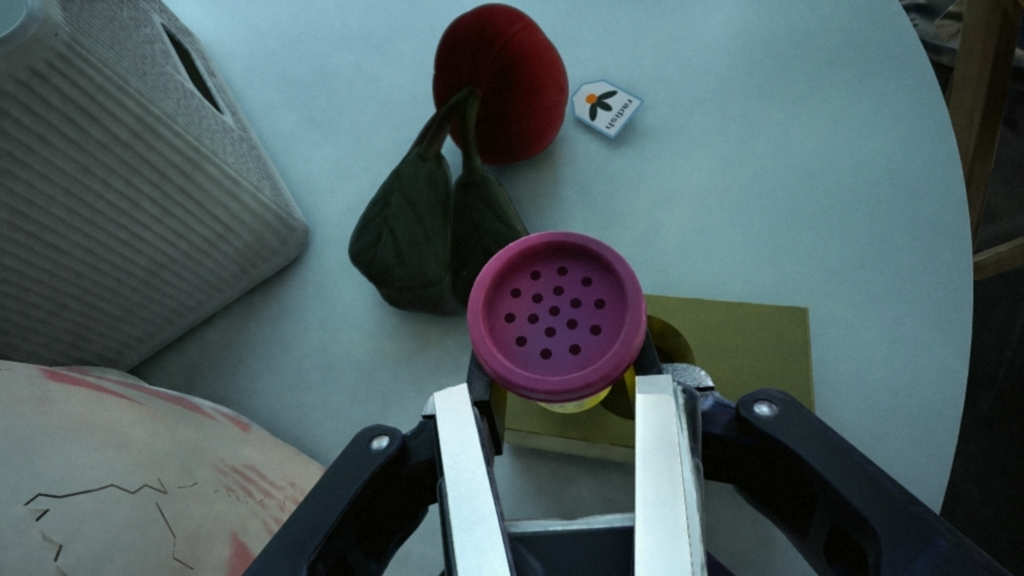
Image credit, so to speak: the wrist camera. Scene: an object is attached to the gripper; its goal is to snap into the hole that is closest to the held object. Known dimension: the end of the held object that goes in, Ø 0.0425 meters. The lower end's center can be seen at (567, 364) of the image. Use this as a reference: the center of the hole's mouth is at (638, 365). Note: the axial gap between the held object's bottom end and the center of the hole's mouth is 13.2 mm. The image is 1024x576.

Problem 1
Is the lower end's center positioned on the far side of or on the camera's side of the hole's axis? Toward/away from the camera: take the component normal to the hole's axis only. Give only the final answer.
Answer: camera's side
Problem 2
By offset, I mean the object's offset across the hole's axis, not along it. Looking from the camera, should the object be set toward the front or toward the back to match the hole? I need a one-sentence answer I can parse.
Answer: It should be set toward the back.
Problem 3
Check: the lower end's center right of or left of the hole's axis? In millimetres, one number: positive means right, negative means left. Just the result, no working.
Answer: -26.9
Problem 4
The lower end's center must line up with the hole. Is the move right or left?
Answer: right
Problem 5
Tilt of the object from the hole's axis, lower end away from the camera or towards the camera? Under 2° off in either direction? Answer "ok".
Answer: ok
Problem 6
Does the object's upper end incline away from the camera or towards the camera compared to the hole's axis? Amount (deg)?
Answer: away, 1°
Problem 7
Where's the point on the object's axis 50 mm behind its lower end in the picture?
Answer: (554, 312)
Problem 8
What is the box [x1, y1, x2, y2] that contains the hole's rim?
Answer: [582, 314, 696, 421]
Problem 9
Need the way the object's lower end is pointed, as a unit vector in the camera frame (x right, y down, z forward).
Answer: [0.17, 0.43, 0.89]
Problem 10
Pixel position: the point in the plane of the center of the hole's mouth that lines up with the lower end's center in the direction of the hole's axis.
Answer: (569, 373)
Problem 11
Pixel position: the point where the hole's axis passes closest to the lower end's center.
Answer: (639, 355)
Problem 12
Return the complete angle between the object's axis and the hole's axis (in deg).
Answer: 1°
